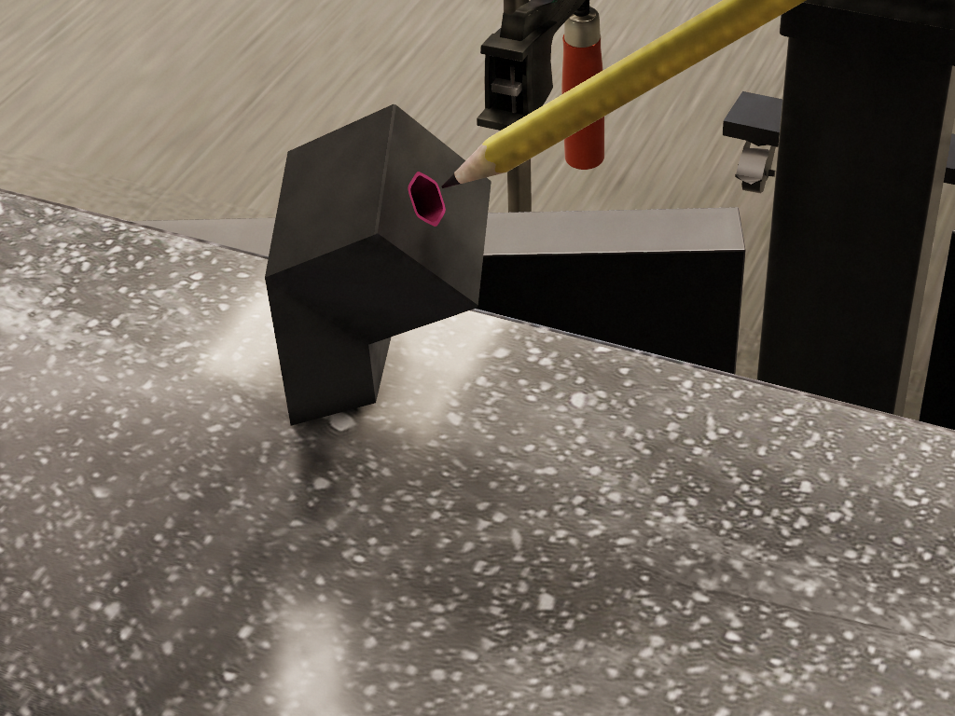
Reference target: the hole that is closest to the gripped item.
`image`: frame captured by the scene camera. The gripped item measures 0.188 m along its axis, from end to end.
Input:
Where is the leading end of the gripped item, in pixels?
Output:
(442, 187)
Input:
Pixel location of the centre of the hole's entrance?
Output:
(426, 199)
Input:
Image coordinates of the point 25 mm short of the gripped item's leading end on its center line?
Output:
(550, 124)
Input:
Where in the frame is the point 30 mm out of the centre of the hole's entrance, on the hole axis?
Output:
(553, 148)
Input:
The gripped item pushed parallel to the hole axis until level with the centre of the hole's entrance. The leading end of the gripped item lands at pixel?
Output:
(431, 191)
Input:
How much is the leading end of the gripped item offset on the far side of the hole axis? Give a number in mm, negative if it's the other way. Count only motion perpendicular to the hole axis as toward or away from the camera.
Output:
2.2
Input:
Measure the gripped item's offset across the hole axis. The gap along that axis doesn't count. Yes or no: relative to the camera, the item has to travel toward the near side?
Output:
Yes
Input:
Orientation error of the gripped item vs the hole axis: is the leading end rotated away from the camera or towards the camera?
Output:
Towards
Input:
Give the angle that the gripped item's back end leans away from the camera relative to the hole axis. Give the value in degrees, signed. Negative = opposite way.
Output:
11
